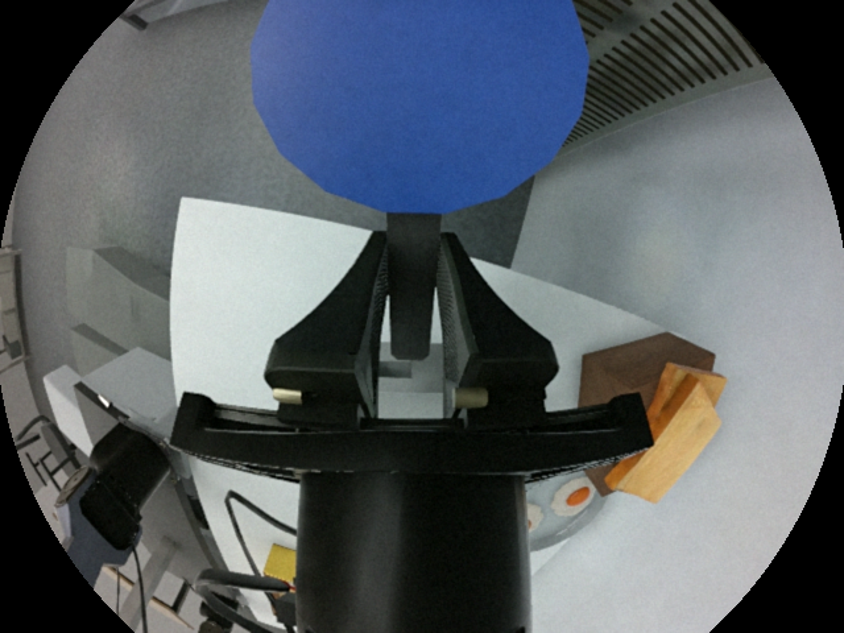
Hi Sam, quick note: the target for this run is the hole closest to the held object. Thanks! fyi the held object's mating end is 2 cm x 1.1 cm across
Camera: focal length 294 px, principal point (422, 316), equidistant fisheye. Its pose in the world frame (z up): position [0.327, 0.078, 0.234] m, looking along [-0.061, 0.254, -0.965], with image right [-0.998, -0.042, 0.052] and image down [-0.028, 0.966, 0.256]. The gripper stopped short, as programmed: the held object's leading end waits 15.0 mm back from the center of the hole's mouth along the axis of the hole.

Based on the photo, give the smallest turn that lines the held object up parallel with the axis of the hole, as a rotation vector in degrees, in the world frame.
[-4, -1, -1]

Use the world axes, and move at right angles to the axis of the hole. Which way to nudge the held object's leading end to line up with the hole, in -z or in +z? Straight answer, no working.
-z

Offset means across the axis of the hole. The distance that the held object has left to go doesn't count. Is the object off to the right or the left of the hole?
It's off to the right.

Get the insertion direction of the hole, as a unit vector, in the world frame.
[0.00, 0.87, -0.50]

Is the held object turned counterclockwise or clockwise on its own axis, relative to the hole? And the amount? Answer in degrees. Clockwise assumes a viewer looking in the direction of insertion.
0 degrees

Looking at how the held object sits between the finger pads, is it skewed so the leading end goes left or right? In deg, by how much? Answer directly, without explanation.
0 degrees

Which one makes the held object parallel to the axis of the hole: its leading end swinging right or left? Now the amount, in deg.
Left, 1 degree

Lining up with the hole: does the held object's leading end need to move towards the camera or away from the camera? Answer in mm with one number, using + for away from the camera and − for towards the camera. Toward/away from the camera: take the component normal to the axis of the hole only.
2.1

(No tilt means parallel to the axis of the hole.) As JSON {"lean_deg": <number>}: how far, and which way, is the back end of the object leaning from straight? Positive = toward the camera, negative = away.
{"lean_deg": -4}

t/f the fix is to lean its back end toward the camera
true

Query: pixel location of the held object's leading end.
(410, 357)

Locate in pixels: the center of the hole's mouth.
(395, 369)

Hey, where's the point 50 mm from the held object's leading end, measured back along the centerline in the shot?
(411, 281)

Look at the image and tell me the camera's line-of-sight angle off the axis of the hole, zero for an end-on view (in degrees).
35 degrees

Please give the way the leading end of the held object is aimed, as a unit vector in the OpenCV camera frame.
[-0.04, 0.75, 0.66]

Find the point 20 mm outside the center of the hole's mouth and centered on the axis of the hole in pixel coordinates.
(394, 348)

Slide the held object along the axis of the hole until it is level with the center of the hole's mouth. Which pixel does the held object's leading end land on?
(409, 372)

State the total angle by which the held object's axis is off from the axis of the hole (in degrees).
4 degrees
